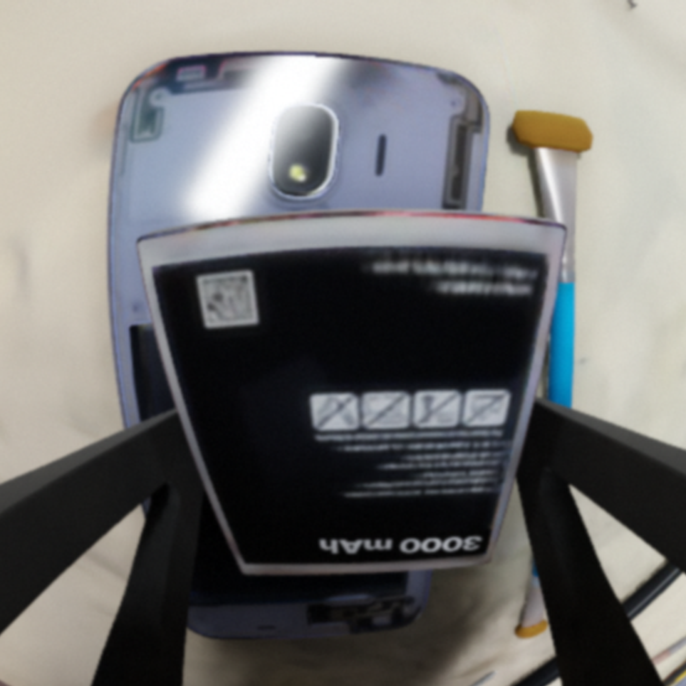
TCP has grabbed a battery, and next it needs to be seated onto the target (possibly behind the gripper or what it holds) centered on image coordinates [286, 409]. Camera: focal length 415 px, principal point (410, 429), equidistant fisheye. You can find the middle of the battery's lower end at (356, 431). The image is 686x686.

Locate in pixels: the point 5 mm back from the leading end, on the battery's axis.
(356, 448)
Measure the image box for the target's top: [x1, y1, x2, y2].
[123, 63, 496, 638]
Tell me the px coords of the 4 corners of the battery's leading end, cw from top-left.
(148, 231), (555, 219), (486, 548), (244, 559)
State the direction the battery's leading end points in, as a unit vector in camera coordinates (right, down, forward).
[-0.10, -0.60, 0.79]
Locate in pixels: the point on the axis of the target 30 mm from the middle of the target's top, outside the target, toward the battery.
(280, 483)
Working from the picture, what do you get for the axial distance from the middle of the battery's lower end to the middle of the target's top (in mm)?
14.8
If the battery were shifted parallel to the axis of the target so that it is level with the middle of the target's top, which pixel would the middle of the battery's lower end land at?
(348, 403)
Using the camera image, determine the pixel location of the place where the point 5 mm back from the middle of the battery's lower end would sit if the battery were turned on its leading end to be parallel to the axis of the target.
(359, 443)
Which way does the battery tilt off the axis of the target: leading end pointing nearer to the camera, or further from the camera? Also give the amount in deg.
12° nearer
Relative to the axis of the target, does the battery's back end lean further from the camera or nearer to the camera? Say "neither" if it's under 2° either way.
Further
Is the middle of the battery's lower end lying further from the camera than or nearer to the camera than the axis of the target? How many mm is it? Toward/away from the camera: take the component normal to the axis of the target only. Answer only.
0.1 mm nearer
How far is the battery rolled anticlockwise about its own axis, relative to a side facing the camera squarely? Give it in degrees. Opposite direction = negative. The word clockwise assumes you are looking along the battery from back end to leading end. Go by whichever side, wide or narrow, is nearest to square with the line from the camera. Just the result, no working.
+3
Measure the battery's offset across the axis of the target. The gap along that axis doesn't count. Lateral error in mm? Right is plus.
13.5 mm
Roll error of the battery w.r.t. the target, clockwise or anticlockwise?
Anticlockwise
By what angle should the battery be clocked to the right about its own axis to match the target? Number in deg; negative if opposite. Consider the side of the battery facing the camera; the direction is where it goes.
+6
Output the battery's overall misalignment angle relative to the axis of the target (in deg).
14
